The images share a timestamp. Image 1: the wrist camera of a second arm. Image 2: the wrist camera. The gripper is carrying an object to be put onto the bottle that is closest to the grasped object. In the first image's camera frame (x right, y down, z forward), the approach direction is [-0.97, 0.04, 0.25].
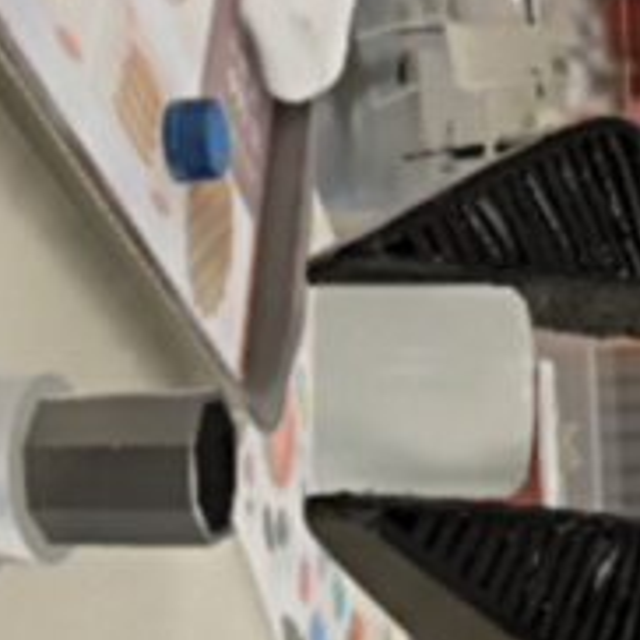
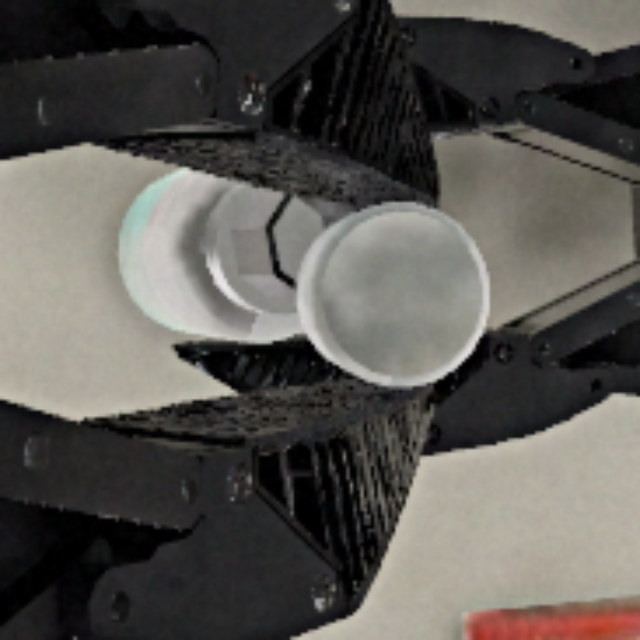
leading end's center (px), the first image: [315, 391]
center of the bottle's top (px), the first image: [216, 467]
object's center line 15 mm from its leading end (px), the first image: [432, 391]
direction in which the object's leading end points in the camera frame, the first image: [-1.00, 0.00, 0.03]
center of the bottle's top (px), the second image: [323, 239]
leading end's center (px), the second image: [376, 293]
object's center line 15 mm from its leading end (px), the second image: [390, 294]
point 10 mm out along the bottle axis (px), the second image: [342, 237]
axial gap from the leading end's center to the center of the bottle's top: 15 mm
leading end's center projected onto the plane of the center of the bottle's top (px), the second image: [346, 292]
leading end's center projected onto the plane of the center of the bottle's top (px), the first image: [206, 394]
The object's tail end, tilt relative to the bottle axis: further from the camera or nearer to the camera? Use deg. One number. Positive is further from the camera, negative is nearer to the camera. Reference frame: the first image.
13
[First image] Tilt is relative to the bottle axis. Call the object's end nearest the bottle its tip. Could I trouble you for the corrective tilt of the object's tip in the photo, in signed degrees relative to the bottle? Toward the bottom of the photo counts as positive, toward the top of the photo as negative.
+2°
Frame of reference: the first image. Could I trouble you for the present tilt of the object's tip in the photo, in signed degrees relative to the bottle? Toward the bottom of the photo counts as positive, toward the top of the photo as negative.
-2°
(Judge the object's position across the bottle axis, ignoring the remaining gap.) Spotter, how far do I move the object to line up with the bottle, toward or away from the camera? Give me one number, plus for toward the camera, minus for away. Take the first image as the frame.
-3 mm
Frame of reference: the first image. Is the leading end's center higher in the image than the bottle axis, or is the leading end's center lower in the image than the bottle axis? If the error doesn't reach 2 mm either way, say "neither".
higher
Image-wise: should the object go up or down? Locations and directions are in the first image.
Down
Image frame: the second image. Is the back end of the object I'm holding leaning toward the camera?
Yes.
